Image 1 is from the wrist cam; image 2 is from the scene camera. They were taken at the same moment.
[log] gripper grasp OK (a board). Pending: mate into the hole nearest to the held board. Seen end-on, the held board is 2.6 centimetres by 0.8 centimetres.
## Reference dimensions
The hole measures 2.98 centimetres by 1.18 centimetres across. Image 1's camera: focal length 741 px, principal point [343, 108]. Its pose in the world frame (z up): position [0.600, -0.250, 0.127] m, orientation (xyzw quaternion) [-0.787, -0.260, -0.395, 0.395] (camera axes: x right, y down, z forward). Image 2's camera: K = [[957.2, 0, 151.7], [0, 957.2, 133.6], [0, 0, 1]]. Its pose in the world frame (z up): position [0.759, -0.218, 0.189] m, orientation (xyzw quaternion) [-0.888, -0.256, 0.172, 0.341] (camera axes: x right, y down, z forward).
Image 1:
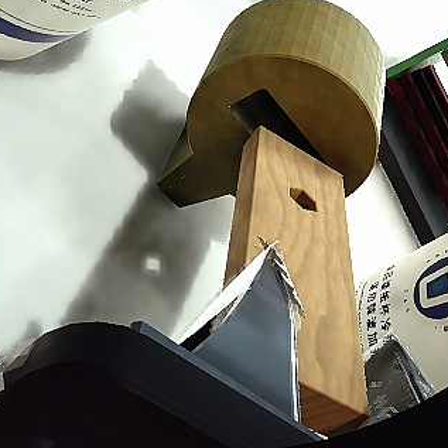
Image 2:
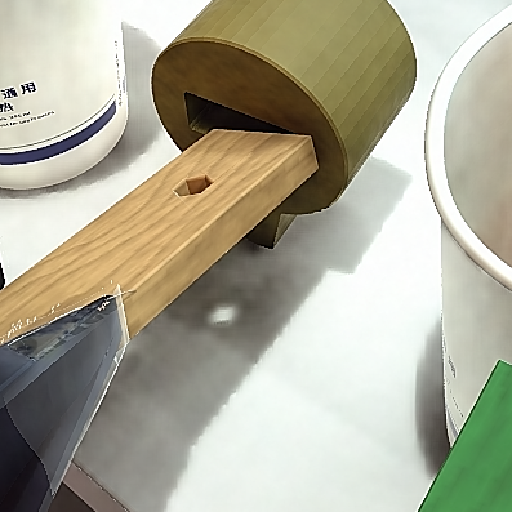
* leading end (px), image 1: [293, 161]
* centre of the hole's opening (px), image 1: [281, 140]
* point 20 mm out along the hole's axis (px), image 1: [266, 190]
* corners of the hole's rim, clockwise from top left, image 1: [227, 107], [264, 87], [333, 171], [296, 188]
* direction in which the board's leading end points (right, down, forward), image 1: [-0.06, -0.41, 0.91]
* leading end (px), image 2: [265, 147]
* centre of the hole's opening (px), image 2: [243, 132]
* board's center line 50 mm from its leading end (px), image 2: [110, 274]
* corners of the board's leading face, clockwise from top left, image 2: [213, 127], [312, 134], [320, 169], [222, 159]
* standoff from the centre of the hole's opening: 1.5 mm
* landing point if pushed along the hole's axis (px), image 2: [268, 143]
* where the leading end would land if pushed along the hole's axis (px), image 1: [294, 157]

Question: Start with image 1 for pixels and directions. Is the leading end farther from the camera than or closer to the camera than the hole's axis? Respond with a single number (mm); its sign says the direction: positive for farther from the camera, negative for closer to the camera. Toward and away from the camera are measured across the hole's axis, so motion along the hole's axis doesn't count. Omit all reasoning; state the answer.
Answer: 4.4

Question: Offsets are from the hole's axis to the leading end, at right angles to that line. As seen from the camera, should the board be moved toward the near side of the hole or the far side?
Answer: near

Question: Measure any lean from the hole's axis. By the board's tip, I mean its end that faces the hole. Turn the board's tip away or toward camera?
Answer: toward

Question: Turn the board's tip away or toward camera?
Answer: toward

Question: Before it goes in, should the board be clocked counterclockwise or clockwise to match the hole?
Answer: clockwise

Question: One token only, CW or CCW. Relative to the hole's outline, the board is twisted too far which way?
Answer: CCW

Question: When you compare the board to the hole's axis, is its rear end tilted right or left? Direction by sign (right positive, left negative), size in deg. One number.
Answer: 6.1

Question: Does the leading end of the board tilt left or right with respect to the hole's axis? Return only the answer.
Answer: left

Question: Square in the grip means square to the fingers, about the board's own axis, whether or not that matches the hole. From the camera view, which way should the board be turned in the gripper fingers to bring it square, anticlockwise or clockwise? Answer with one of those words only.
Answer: clockwise

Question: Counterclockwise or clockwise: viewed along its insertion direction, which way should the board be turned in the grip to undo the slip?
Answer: It should be turned clockwise in the grip.
